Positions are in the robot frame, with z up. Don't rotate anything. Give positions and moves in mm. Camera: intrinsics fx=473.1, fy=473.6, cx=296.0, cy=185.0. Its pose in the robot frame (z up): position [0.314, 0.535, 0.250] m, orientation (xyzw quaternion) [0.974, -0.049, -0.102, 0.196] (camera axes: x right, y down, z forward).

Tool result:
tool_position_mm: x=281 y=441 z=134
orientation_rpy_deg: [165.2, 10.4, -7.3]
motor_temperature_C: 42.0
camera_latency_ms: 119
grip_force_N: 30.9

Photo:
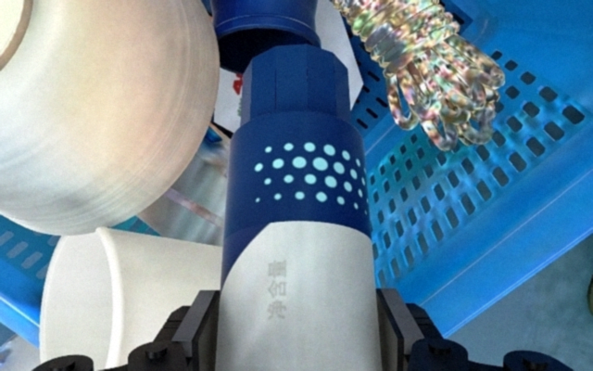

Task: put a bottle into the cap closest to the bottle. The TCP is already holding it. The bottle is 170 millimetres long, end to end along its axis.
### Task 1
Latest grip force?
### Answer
30.9 N
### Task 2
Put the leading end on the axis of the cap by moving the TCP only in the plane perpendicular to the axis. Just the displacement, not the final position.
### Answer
x=-15 y=-3 z=-4
